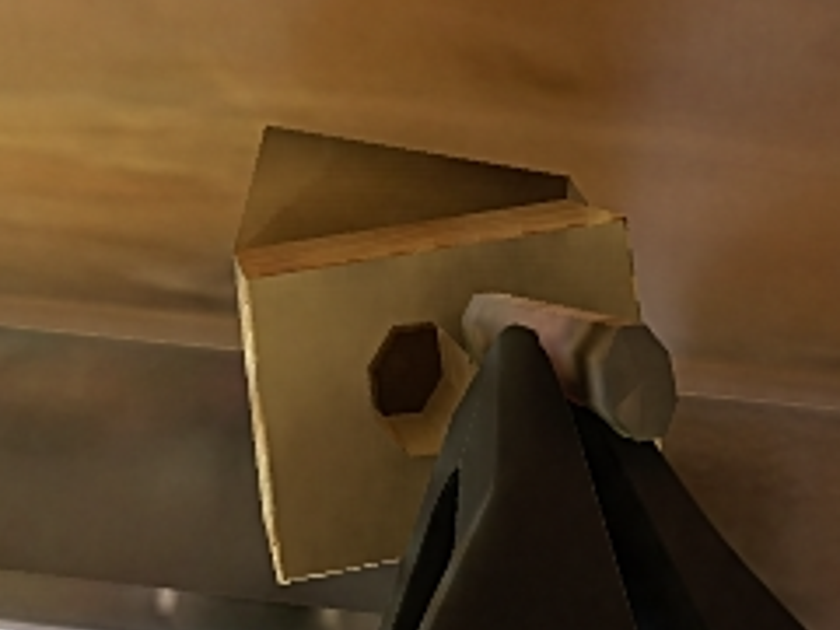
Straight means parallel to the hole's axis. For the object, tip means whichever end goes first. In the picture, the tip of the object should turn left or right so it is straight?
right
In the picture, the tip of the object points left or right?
left
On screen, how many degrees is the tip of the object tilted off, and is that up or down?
4°, down
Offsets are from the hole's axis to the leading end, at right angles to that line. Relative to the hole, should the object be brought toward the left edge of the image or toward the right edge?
It should be brought toward the left edge.
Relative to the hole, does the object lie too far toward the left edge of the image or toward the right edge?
It lies too far toward the right edge.
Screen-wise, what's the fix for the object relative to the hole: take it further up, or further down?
Take it further down on the screen.
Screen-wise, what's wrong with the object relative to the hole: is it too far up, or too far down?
It's too far up on the screen.
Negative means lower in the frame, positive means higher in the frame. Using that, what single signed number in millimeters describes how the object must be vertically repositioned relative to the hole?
-6.7 mm
